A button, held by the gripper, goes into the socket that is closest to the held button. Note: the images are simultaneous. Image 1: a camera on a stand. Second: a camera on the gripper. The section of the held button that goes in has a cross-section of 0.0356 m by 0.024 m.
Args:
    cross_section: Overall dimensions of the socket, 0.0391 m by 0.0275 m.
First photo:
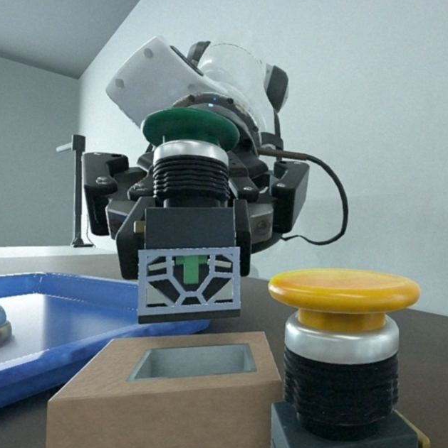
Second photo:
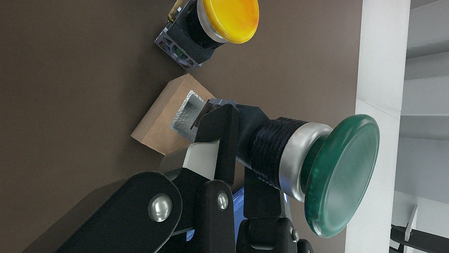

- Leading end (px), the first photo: (193, 317)
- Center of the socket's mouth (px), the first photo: (197, 359)
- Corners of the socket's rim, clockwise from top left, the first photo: (151, 349), (246, 344), (250, 370), (133, 379)
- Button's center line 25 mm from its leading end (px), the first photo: (193, 253)
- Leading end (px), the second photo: (217, 127)
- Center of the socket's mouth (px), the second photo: (202, 124)
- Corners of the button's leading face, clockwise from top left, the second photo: (208, 98), (241, 127), (225, 153), (188, 128)
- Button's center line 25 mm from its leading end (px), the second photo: (241, 137)
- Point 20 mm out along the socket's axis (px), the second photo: (218, 126)
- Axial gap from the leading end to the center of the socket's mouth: 16.3 mm
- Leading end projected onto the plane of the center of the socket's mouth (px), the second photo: (204, 126)
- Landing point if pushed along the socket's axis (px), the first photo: (192, 359)
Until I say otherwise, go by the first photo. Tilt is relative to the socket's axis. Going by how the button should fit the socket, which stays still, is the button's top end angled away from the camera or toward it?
The top end is angled 8 degrees away from the camera.
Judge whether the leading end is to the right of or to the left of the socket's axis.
Left
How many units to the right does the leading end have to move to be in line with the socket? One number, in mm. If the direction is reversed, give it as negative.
2.1
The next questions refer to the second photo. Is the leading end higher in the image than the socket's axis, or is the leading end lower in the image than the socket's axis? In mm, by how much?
1.0 mm lower
